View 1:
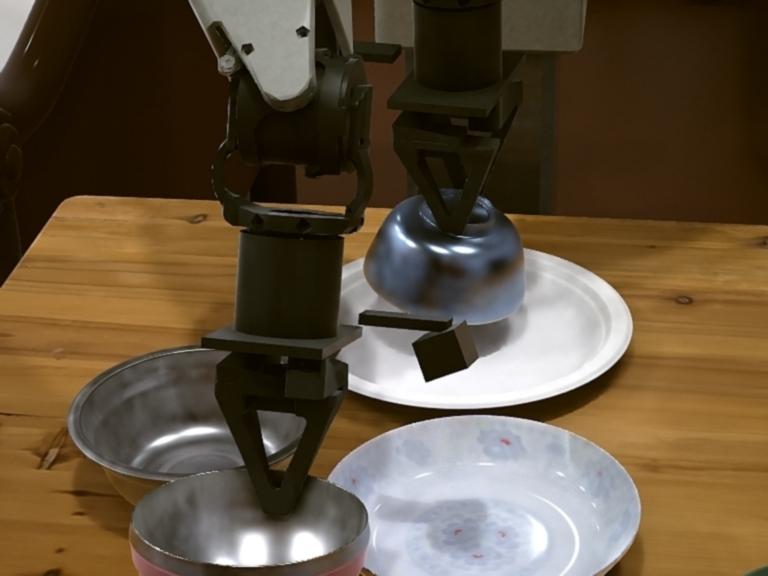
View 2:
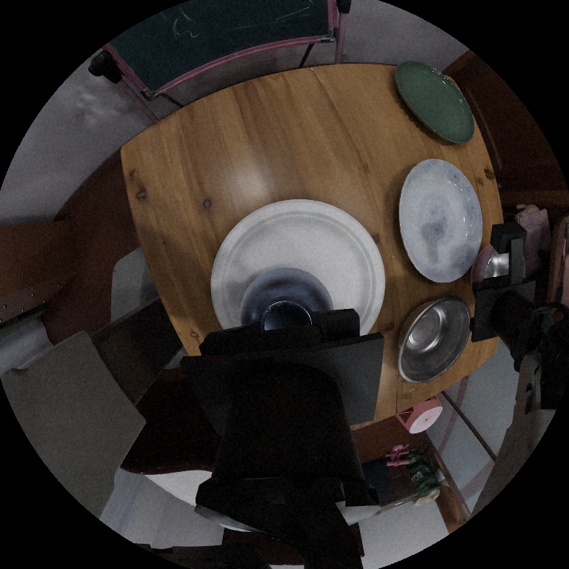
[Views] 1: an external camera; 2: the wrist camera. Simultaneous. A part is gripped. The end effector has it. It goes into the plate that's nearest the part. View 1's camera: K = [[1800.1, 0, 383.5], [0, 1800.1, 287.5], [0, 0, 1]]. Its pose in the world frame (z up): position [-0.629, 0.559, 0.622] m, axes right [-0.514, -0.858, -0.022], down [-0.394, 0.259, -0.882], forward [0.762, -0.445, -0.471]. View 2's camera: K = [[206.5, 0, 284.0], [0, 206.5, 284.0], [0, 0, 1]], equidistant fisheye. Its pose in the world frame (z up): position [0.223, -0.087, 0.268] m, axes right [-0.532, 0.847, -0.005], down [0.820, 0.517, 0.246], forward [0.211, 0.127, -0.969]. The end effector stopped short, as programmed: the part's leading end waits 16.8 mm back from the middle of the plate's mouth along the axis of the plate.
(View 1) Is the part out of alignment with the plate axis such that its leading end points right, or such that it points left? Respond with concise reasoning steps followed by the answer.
Leading end at (443, 280)
30 mm back along its center line: (451, 243)
If it were straight, that would be at (443, 241)
The difference has a component of 8.4 px right
At about 1.46 px/mm, that's 8.4 / 1.46 = 5.8 mm
Its tail end leans asin(5.8 / 30) = 11° that way, so its leading end points left
Final answer: Left

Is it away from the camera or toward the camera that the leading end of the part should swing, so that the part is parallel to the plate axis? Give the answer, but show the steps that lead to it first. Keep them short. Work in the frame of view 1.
If it were straight, the part would be seen about 62° from end-on
It's seen about 59° from end-on
Its tail end leans 62 - 59 = 3° toward the camera, so its leading end points away from the camera
Final answer: Toward

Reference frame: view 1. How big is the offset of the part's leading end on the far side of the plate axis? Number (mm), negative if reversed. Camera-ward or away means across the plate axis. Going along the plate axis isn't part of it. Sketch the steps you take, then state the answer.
View 1: leading end at (443, 280), plate at (460, 318)
View 2: leading end at (287, 314), plate at (300, 293)
Let g be the gap along the axis, d the offset away from view 1's camera, and s the offset to the right in view 1
s ≈ -11.7 mm
In view 1 it looks 26.6 mm out along the axis: 0.87 g + 0.49 d = 26.6
In view 2 it looks -22.0 mm across the axis (right is positive): -0.98 d - 0.18 s = -22.0
Solving: g = 16.7 mm, d = 24.6 mm
Final answer: +24.6
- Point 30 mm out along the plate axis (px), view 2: (302, 301)
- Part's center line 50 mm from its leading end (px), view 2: (286, 324)
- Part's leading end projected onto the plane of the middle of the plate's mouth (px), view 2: (287, 309)
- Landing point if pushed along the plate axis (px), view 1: (444, 301)

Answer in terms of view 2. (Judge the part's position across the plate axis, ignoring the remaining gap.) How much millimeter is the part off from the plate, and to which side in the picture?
19.8 mm to the left
